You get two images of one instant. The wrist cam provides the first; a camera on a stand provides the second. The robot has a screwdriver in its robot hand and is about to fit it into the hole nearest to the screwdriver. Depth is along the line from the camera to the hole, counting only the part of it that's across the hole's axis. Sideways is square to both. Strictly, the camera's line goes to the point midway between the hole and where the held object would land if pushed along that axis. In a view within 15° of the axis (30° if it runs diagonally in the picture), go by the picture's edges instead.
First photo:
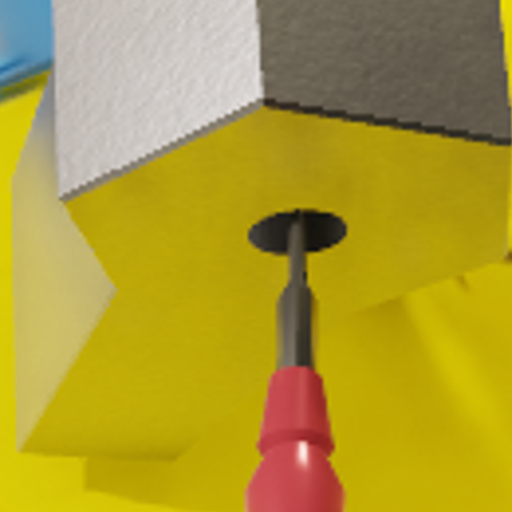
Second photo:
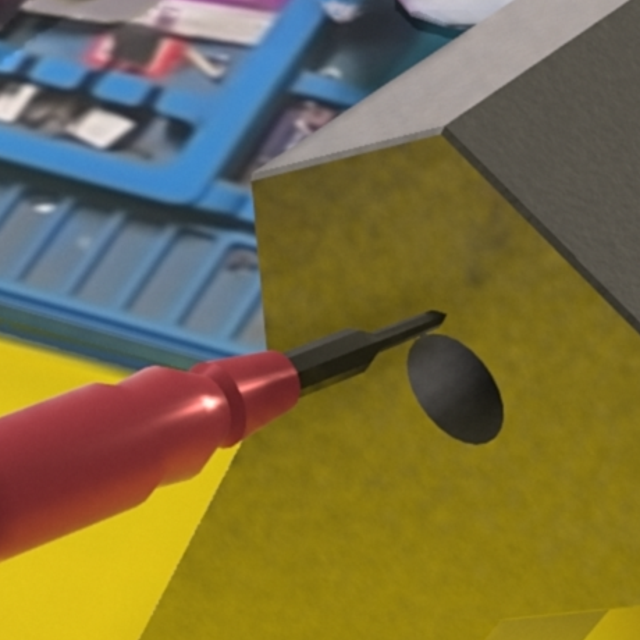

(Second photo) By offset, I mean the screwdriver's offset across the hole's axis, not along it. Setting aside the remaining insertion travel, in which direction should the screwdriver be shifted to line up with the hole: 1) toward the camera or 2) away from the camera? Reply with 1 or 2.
2

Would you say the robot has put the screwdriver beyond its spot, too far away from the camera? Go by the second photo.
No

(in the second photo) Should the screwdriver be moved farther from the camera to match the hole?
Yes

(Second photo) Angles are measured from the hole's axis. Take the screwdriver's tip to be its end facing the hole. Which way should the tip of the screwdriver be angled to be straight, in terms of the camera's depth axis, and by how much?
Toward the camera, 7°

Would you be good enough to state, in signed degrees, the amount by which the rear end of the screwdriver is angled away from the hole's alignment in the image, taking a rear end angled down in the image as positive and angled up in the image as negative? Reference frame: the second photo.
-10°

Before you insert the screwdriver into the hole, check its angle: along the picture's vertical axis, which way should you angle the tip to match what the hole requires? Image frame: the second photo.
Up

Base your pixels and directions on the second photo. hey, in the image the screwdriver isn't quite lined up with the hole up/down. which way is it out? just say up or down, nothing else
up

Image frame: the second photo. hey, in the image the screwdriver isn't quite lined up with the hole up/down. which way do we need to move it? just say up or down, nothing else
down
